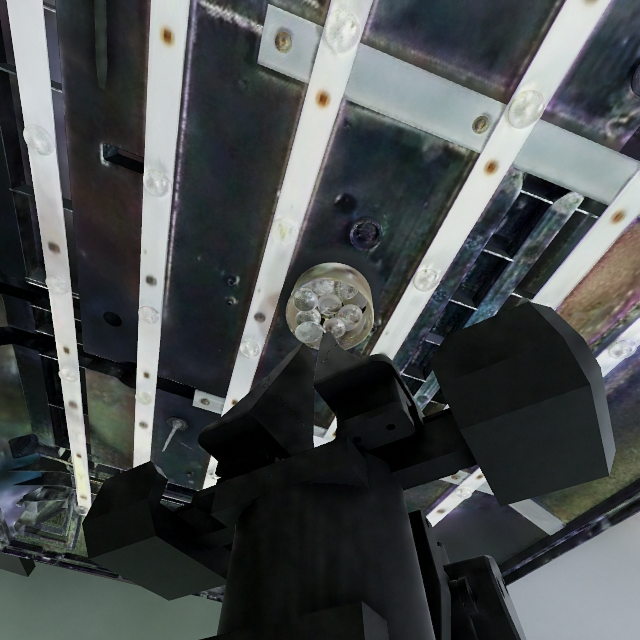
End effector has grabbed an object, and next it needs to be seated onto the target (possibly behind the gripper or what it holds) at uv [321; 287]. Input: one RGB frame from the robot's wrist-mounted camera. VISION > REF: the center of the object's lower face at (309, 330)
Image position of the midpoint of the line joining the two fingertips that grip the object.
(318, 341)
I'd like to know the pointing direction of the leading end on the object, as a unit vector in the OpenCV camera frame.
[-0.13, -0.72, 0.68]
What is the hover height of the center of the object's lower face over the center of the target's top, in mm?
33.3
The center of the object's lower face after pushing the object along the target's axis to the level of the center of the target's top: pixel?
(315, 299)
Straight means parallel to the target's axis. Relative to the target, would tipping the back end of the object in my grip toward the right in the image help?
No
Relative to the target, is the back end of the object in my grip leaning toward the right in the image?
Yes
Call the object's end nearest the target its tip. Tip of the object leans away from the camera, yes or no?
No
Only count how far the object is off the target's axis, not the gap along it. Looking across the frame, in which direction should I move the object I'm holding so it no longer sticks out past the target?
To the right.
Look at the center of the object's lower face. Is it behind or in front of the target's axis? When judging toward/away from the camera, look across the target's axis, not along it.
Behind
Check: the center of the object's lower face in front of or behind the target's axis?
Behind
